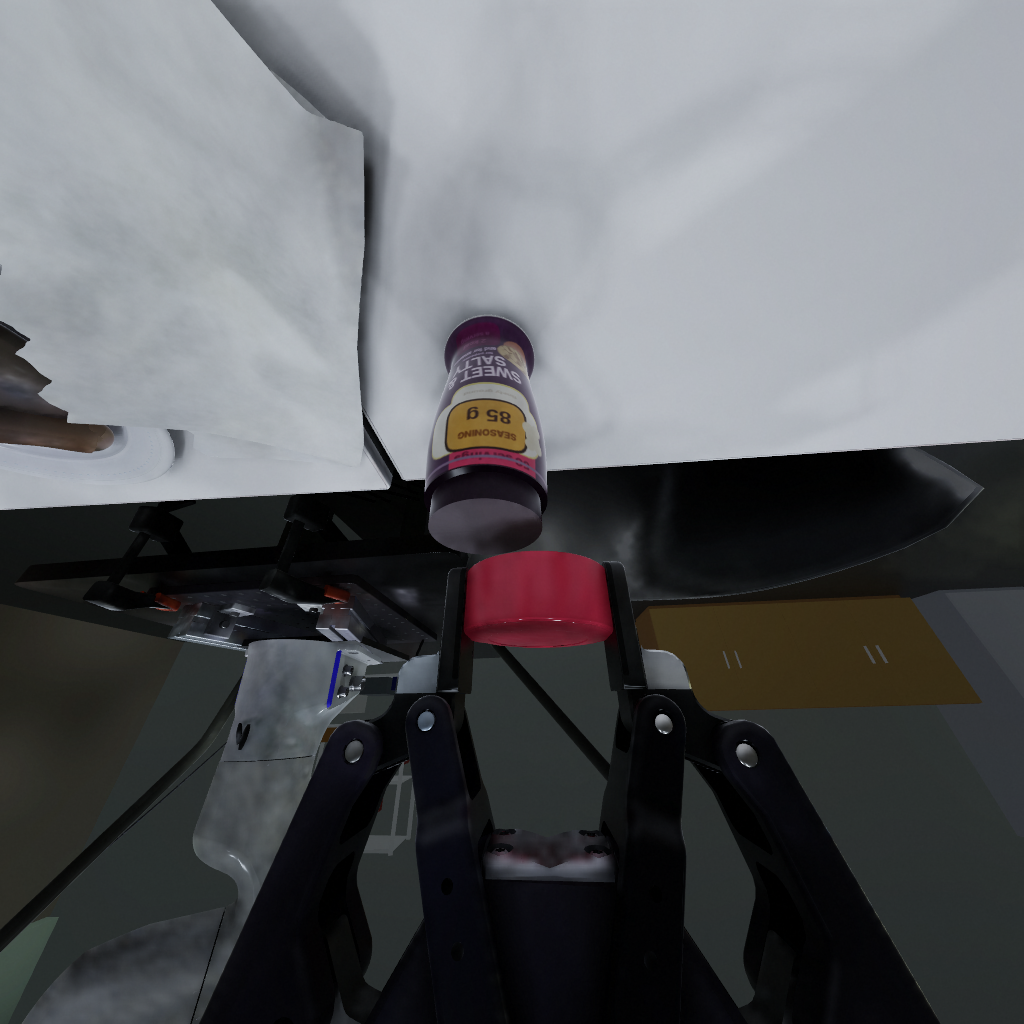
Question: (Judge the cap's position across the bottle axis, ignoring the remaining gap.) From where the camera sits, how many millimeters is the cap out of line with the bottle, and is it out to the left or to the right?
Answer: 18 mm, to the right

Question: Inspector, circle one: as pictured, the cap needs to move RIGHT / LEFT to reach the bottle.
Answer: Left

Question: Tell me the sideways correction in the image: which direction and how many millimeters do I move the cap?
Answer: Left, 18 mm

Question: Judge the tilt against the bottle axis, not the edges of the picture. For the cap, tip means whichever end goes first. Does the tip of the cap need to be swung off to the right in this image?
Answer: No.

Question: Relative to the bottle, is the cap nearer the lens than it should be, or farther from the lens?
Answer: Farther

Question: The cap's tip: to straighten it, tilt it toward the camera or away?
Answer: Away, by 2°.

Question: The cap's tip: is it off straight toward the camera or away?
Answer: Toward, by 2°.

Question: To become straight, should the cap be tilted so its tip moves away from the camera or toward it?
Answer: It should be tilted so its tip moves away from the camera.
